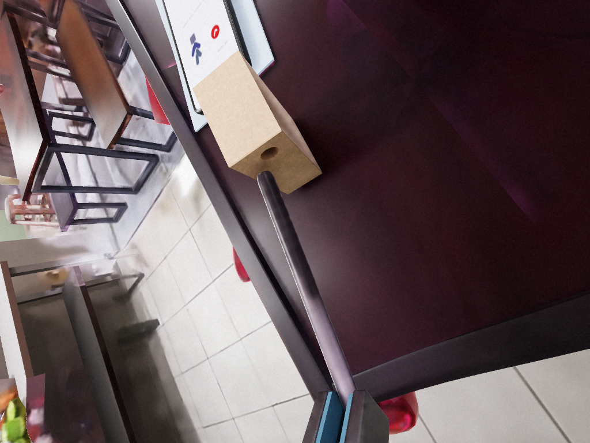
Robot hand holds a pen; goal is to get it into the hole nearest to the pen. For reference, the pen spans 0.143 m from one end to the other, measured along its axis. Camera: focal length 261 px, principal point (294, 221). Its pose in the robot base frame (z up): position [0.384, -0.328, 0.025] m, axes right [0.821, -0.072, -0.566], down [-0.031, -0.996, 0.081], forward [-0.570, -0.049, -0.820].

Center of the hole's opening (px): (269, 153)
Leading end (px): (263, 173)
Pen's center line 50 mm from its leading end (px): (299, 267)
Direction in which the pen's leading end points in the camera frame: [-0.36, -0.92, 0.16]
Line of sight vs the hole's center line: 62 deg
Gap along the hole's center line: 5 mm
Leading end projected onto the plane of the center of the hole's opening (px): (259, 165)
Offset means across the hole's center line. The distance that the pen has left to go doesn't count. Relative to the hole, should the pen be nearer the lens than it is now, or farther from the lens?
Nearer
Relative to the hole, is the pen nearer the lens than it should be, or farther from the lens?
Farther
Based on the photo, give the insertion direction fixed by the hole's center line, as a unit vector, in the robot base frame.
[-0.46, 0.89, 0.00]
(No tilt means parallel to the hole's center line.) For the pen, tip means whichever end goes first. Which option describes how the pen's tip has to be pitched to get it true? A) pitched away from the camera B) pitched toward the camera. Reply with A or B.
A
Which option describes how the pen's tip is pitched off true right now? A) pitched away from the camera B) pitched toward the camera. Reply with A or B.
B
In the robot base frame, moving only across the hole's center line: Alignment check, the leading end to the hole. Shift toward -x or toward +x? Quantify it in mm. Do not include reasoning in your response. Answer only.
+x, 8 mm
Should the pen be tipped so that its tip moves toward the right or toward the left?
Its tip should move toward the left.
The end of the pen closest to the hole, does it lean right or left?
It leans right.
